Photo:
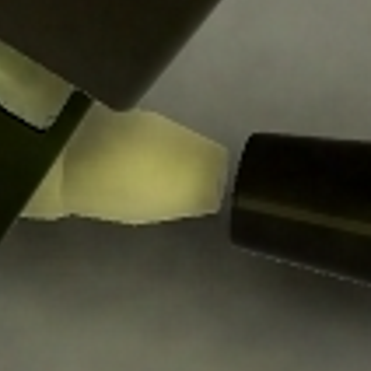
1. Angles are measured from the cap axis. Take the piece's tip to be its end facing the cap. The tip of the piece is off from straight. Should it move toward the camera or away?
toward
